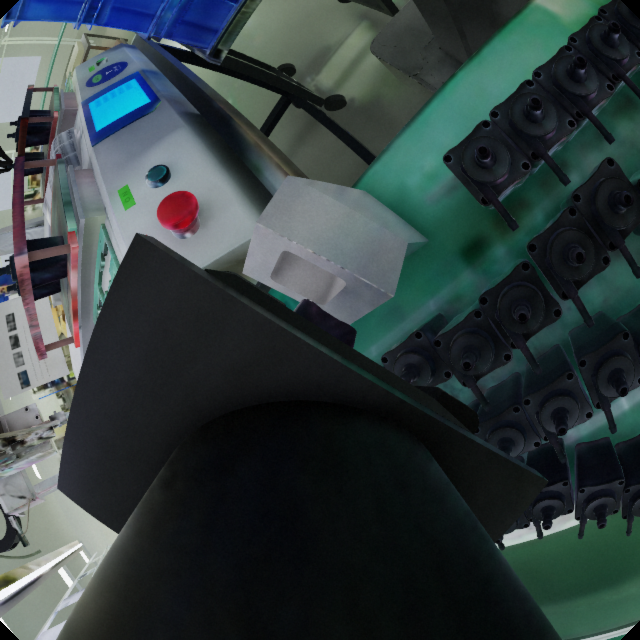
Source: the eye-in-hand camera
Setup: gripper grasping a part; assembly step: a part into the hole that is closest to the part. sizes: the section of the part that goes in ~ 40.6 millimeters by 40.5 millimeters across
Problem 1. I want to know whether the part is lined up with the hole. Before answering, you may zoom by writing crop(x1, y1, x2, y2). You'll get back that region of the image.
crop(200, 160, 430, 390)
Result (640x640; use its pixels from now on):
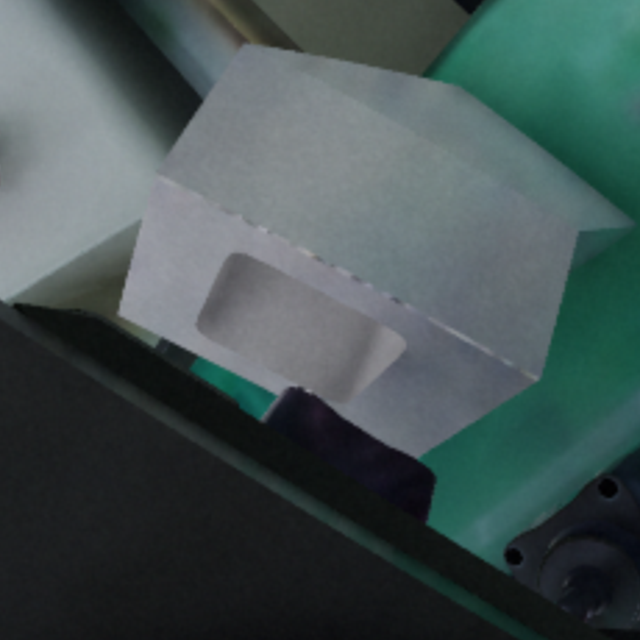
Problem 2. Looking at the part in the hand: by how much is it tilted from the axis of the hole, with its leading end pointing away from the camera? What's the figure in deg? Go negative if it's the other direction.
25.0
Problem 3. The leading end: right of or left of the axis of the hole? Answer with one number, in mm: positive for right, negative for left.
19.6
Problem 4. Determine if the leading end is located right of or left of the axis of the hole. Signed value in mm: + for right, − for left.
19.6
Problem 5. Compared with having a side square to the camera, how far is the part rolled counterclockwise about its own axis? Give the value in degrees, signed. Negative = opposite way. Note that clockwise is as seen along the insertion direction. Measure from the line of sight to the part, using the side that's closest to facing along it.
-9.1
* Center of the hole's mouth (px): (293, 335)
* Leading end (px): (327, 480)
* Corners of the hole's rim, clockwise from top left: (231, 245), (415, 341), (343, 408), (191, 330)
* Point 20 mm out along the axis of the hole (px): (260, 407)
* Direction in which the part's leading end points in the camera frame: [0.29, -0.60, 0.75]
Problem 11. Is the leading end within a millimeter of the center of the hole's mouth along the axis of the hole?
No
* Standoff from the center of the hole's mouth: 29.9 mm
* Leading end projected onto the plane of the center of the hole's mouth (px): (371, 367)
